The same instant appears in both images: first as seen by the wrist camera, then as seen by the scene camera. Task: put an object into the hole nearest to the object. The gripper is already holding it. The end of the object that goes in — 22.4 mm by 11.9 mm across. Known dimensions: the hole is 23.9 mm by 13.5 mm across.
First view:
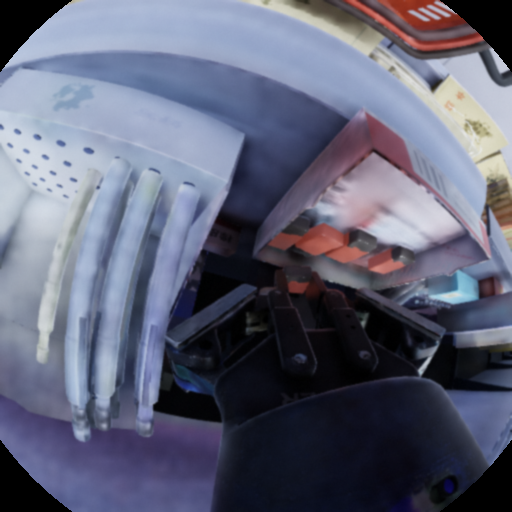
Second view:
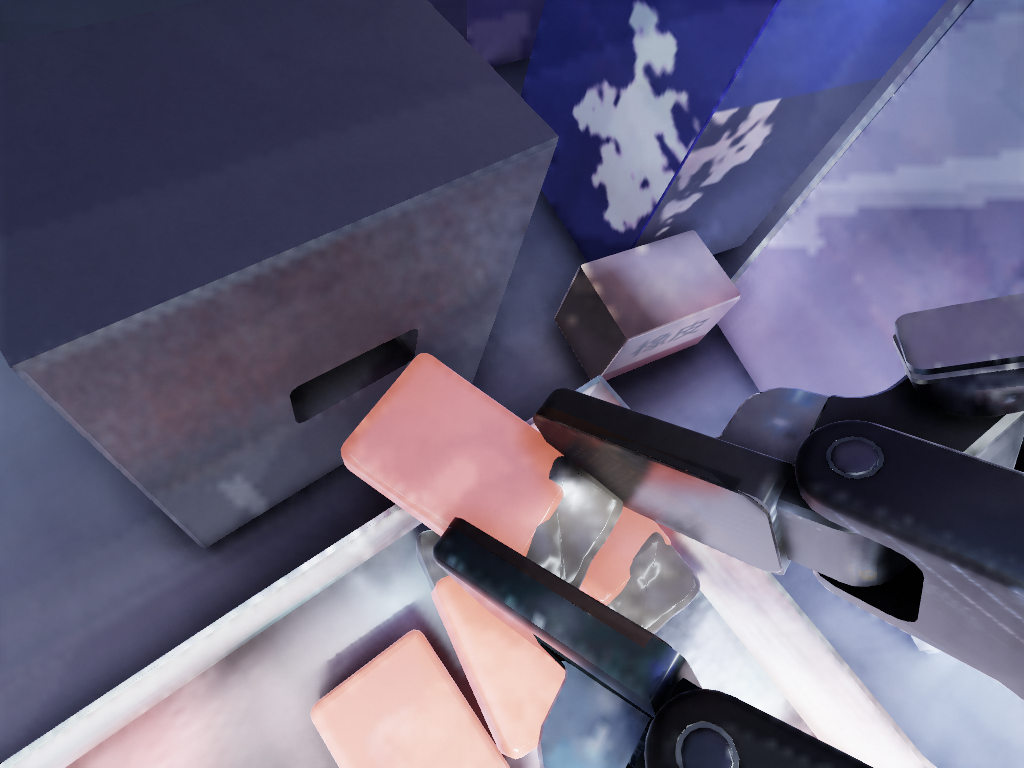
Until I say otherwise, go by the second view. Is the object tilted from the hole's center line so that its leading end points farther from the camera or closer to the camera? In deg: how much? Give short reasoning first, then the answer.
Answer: If it were straight, the object would be seen about 70° from end-on
It's seen about 80° from end-on
Its tail end leans 80 - 70 = 10° farther from the camera, so its leading end points closer to the camera
=> closer, 10°
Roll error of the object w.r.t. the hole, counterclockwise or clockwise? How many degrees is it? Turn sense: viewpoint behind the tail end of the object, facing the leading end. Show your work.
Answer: Across its leading end, its midline runs from (338, 457) to (421, 355)
Matched to the hole, that would run from (337, 455) to (420, 359)
So it's rolled about 8° counterclockwise
=> counterclockwise, 8°
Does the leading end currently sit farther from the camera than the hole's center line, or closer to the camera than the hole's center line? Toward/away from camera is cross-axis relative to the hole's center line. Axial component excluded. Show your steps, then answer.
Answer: The second view: leading end at (381, 404), hole at (358, 374)
The first view: leading end at (291, 287), hole at (288, 289)
Let g be the gap along the axis, d the offset away from the second view's camera, and s the offset to the right in the second view
s ≈ 0.0 mm
In the second view it looks 6.3 mm out along the axis: 0.92 g + 0.39 d = 6.3
In the first view it looks -0.8 mm across the axis (down is positive): -0.97 d - 0.23 s = -0.8
Solving: g = 6.5 mm, d = 0.8 mm
=> farther
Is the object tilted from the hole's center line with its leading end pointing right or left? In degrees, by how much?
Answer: left, 17°
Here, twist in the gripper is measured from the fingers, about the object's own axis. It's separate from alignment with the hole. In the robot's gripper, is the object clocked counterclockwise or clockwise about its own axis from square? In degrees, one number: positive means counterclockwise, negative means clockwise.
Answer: 0
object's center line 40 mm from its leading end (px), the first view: (297, 272)
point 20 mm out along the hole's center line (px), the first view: (298, 286)
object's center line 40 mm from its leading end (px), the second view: (576, 544)
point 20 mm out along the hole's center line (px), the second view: (427, 467)
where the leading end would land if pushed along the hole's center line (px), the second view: (359, 375)
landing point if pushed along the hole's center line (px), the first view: (288, 288)
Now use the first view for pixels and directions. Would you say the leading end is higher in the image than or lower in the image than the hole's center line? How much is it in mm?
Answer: higher, 0.8 mm
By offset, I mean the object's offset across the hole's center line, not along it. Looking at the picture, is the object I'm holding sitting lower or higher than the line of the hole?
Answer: higher
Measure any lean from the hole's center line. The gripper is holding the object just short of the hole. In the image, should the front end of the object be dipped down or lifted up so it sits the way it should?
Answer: up
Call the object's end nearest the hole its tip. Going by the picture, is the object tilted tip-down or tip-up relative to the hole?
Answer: tip-down
